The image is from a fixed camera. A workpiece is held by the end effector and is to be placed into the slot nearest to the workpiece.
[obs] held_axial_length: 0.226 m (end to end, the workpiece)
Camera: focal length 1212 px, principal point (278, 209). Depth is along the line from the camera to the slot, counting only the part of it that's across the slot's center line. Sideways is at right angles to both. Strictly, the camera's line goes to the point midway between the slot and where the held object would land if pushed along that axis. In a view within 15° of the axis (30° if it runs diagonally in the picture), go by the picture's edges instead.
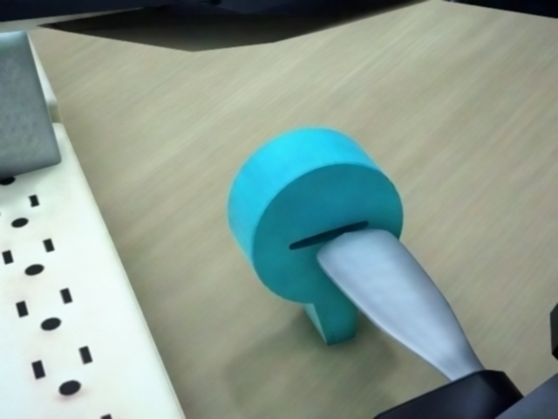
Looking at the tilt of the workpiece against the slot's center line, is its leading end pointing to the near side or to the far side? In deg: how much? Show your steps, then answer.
If it were straight, the workpiece would be seen about 38° from end-on
It's seen about 42° from end-on
Its tail end leans 42 - 38 = 4° to the far side, so its leading end points to the near side
Answer: near side, 4°
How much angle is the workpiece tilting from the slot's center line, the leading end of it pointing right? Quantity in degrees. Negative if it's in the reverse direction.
-1
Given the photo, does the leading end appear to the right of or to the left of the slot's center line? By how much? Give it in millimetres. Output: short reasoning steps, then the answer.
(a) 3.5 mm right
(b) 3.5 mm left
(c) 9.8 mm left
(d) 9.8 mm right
Leading end at (345, 235), slot at (329, 235)
Gap along the axis ≈ 2.9 mm
Pushed straight in, it lands at (341, 230)
Its miss has a component of 12.9 px right
Scale that way ≈ 3.68 px/mm
Offset = 12.9 / 3.68 = 3.5 mm
Answer: a
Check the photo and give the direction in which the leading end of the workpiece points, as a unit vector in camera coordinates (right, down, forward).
[-0.37, -0.50, 0.78]
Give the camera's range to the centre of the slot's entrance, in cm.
33.0 cm
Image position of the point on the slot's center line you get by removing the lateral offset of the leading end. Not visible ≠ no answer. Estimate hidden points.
(333, 240)
